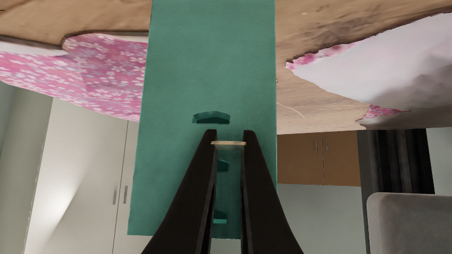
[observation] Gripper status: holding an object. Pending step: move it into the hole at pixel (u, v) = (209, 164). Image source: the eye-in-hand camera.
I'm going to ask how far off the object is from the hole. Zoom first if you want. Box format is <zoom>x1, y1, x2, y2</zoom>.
<zoom>160, 90, 310, 240</zoom>
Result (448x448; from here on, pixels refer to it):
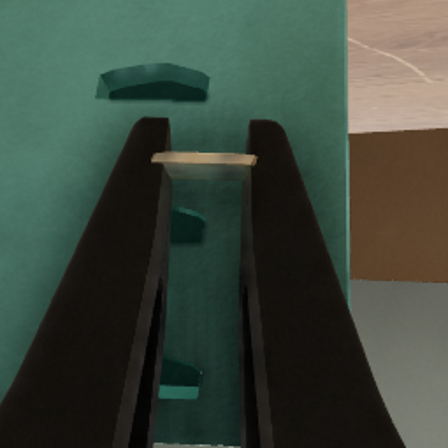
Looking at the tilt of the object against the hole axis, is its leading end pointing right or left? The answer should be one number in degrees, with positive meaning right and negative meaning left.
0
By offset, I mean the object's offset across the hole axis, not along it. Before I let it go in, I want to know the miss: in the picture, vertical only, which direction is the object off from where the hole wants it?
Up
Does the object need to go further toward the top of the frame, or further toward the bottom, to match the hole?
Further toward the bottom
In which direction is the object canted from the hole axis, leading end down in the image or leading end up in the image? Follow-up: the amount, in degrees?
Up, 1°
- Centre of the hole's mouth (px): [146, 222]
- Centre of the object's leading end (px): [204, 175]
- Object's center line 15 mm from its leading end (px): [203, 158]
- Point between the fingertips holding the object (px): [208, 145]
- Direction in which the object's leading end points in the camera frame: [0.02, 0.19, 0.98]
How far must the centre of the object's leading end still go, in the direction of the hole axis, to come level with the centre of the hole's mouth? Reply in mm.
Can't tell exactly when looking along the axis: probably 6 to 17 mm. A side view would settle it.
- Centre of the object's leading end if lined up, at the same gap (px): [138, 216]
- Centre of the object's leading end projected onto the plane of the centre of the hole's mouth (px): [205, 184]
